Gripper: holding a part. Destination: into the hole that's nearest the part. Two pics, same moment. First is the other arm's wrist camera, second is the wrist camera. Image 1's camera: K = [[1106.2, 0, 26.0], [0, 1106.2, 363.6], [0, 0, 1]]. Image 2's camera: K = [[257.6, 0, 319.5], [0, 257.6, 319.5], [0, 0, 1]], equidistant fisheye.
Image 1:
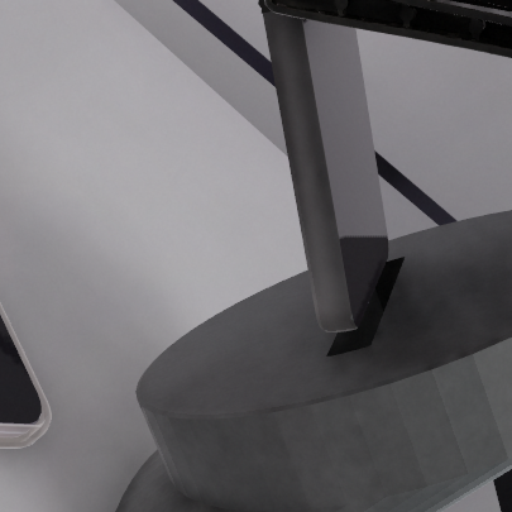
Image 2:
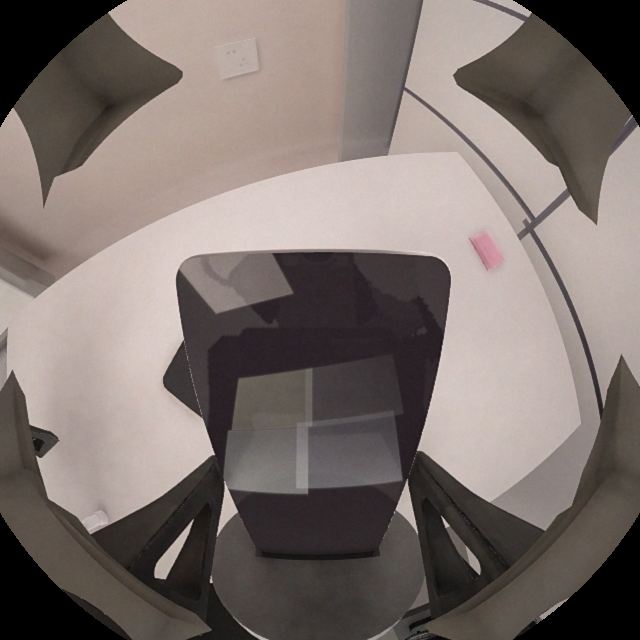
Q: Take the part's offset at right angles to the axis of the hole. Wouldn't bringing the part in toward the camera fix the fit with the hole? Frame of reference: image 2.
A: Yes
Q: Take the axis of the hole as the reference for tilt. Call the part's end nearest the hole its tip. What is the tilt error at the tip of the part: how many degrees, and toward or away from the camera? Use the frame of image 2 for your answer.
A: 10° away from the camera
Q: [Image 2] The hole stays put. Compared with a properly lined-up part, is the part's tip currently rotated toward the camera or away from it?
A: The tip is rotated 10° away from the camera.
